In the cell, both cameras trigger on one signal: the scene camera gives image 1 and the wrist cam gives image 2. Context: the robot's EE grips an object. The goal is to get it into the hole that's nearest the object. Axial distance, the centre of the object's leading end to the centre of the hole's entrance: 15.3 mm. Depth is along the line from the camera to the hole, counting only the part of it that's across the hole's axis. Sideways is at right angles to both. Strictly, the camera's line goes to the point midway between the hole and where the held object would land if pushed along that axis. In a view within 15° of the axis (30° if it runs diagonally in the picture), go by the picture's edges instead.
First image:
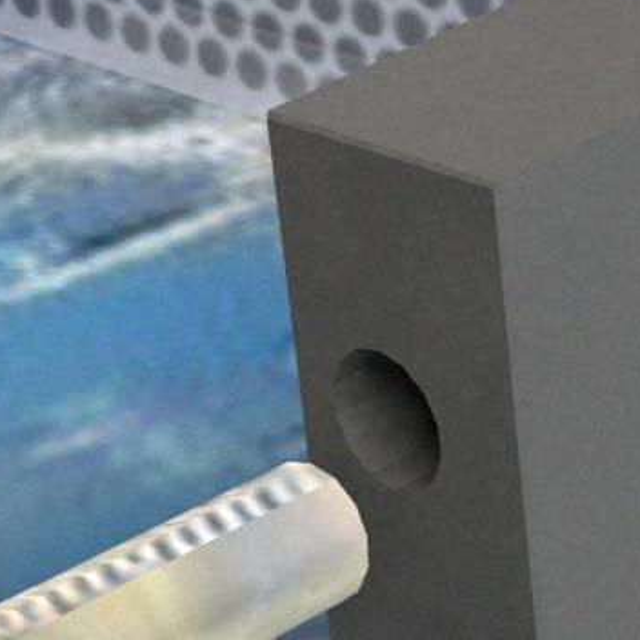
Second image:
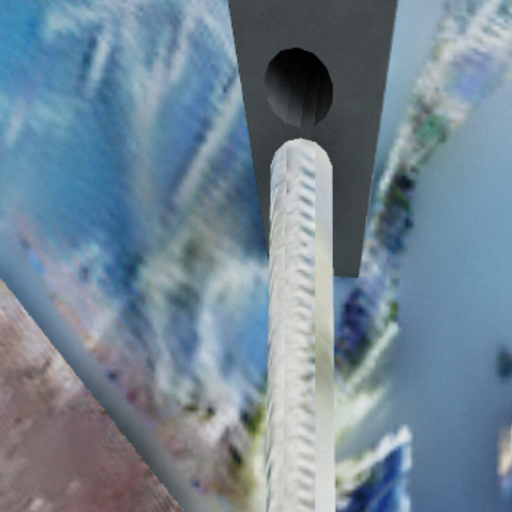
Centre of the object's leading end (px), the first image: (315, 531)
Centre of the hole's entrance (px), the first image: (386, 421)
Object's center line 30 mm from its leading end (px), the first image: (145, 618)
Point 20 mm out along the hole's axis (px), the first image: (267, 483)
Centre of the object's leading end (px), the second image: (301, 172)
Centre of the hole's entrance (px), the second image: (298, 91)
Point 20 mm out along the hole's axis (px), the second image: (290, 160)
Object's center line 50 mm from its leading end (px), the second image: (300, 328)
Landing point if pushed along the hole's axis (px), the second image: (307, 122)
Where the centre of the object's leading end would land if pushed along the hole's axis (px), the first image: (405, 483)

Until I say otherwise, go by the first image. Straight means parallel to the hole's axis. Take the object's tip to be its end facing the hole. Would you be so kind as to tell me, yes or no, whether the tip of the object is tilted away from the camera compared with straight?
Yes
